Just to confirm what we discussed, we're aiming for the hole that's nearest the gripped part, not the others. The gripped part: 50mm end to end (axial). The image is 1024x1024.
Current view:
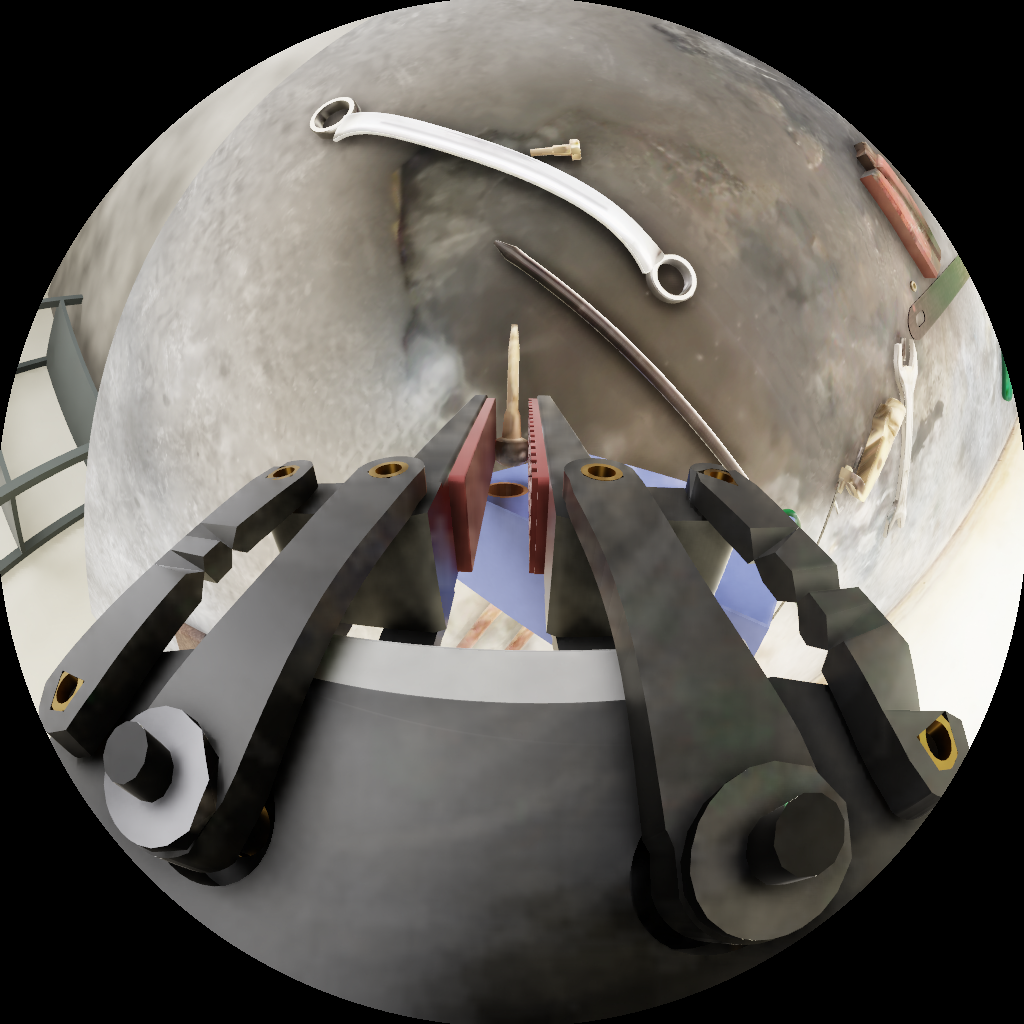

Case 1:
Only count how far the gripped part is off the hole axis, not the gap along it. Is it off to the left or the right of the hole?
right

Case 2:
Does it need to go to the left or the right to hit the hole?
left

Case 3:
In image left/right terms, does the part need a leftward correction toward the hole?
Yes

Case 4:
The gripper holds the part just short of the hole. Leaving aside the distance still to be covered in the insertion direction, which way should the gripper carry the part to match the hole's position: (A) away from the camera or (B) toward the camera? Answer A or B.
B
